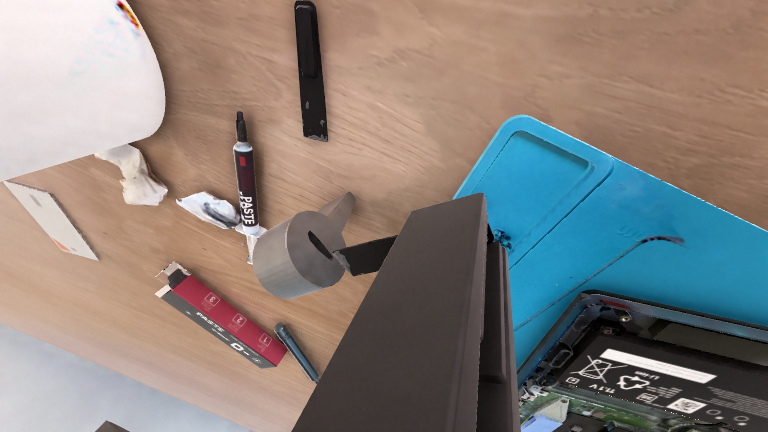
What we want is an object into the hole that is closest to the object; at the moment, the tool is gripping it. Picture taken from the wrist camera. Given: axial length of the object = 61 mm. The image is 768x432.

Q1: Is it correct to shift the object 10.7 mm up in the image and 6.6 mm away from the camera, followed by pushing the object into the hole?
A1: Not yet. Tilt the object's tail end 6.2 degrees up in the image, pivoting on its leading end. Then make that move, and slide it straight in.
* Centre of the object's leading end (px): (340, 264)
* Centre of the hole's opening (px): (320, 246)
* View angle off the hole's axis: 46.6 degrees
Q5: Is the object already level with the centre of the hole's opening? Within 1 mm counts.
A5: No
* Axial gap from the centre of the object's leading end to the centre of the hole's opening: 13.3 mm
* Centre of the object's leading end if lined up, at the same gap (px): (341, 237)
